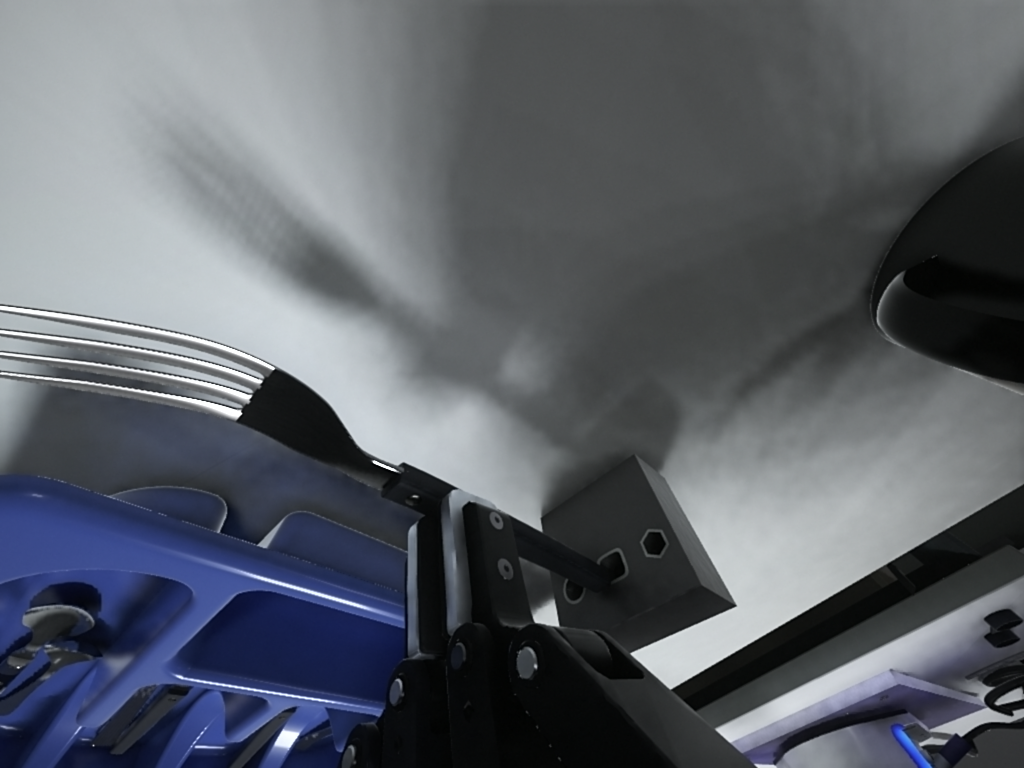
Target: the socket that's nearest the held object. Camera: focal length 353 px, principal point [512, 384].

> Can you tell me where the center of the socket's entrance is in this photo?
[612, 566]

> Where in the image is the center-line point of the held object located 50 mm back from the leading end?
[524, 544]

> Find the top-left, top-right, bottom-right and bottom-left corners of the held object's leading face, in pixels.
[590, 575], [607, 566], [613, 586], [595, 595]

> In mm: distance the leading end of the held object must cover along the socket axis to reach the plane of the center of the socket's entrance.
1.1 mm

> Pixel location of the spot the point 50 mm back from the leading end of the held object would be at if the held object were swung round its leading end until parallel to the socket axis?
[523, 543]

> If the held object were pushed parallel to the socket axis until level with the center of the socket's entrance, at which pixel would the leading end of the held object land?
[602, 581]

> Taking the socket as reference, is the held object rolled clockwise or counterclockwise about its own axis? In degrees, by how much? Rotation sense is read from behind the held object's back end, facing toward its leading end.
Clockwise, 1 degree

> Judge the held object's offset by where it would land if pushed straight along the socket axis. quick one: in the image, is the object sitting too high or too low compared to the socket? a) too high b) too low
b

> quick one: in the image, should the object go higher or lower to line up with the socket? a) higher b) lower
a

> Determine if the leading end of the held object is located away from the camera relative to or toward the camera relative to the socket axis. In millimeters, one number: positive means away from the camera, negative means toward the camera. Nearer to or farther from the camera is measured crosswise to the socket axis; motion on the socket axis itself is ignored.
2.2

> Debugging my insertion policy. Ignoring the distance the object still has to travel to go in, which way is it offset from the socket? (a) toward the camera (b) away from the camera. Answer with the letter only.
b

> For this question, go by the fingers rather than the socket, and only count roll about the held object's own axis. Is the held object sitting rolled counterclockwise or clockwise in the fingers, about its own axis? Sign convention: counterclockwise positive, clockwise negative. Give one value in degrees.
-3

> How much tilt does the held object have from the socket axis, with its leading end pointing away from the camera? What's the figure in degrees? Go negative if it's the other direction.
1

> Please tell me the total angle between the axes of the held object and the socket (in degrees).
1 degree
